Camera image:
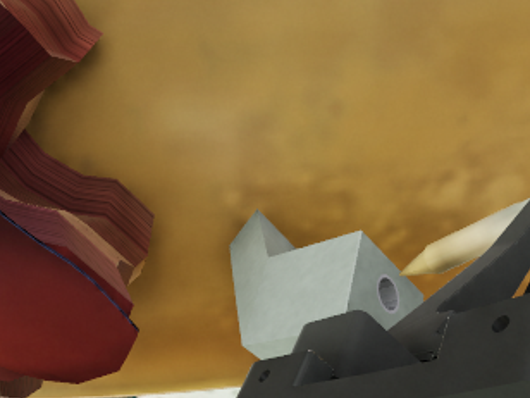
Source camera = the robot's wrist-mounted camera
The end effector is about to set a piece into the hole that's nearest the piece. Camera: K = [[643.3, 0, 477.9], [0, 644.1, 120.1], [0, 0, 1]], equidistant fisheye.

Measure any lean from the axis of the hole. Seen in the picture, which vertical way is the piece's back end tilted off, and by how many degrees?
Up, 8°
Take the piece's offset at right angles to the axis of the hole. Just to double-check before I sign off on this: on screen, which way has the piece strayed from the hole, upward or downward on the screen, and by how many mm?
Upward, 4.9 mm
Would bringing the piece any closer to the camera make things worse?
No
